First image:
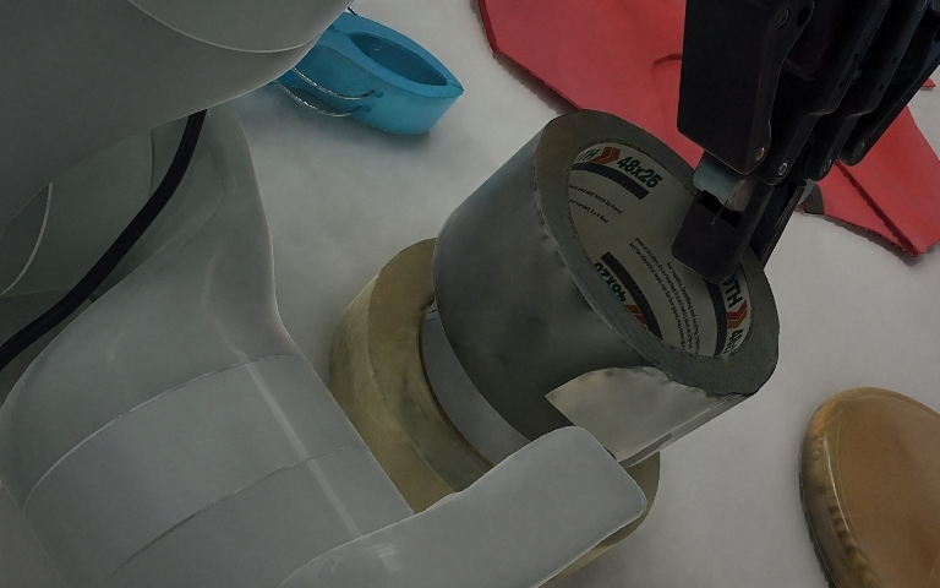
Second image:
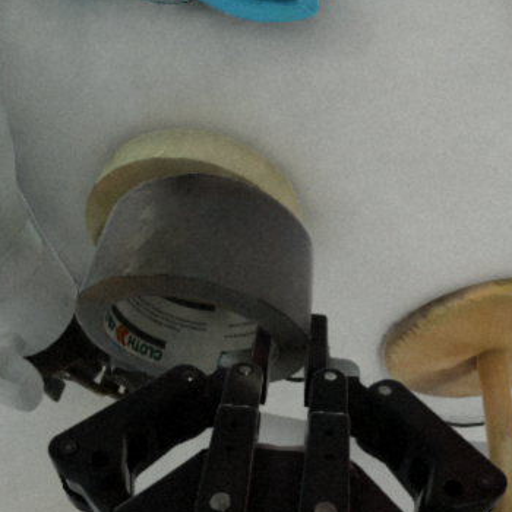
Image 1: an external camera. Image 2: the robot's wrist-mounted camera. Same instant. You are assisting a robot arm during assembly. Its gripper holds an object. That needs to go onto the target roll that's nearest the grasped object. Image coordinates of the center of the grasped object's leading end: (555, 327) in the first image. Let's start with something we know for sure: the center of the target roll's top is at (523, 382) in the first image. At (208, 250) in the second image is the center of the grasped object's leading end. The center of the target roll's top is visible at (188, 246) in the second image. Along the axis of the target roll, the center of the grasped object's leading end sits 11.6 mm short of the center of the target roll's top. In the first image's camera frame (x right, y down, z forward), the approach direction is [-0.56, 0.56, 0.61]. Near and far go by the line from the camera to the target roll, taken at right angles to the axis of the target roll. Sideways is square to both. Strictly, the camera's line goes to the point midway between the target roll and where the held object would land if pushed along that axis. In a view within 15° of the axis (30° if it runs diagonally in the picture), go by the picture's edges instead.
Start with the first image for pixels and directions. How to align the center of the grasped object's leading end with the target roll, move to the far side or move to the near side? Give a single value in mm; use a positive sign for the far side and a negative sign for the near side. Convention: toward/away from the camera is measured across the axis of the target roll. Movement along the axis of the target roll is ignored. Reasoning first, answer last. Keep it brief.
The first image: leading end at (555, 327), target roll at (523, 382)
The second image: leading end at (208, 250), target roll at (188, 246)
Let g be the gap along the axis, d the offset away from the first image's camera, and s the offset downward in the first image
s ≈ -6.5 mm
In the first image it looks 19.8 mm out along the axis: 0.78 g + 0.62 d + 0.01 s = 19.8
In the second image it looks -0.9 mm out along the axis: 0.77 g - 0.38 d + 0.51 s = -0.9
Solving: g = 11.7 mm, d = 17.3 mm
Final answer: -17.3
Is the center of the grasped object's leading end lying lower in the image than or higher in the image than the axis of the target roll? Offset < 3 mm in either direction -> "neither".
higher
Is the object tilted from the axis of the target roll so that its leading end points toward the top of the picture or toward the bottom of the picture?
up
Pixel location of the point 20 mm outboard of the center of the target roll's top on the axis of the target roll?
(561, 349)
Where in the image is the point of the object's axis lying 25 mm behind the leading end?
(606, 288)
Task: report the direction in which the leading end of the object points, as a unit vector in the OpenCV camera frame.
[-0.61, 0.51, 0.61]
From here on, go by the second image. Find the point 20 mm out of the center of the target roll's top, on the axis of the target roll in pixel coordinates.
(179, 276)
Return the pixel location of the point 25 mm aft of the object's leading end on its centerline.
(199, 293)
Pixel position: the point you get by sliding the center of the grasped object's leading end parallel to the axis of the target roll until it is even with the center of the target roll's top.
(213, 233)
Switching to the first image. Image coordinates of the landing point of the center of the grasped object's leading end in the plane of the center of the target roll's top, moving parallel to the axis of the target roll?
(534, 346)
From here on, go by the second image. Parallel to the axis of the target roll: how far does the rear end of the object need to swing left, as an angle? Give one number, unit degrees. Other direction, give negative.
2
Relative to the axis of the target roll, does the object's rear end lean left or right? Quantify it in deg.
right, 2°
